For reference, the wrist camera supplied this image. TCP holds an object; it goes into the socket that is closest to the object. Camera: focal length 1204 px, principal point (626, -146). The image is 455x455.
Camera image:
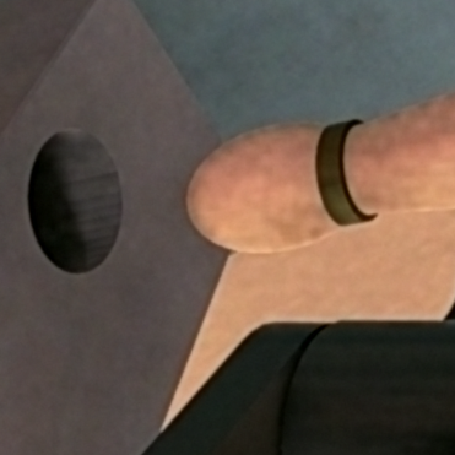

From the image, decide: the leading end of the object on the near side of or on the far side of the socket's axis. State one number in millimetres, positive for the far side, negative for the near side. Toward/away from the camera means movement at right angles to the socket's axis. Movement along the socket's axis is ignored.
-0.3
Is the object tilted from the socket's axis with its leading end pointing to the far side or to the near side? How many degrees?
1° to the near side
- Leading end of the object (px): (194, 204)
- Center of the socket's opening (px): (77, 199)
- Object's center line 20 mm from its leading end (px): (356, 171)
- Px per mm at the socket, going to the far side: 5.7
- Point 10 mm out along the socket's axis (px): (153, 183)
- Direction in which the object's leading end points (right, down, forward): [-0.96, 0.23, 0.17]
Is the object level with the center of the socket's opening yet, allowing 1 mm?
No
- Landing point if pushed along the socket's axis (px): (79, 228)
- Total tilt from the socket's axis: 1°
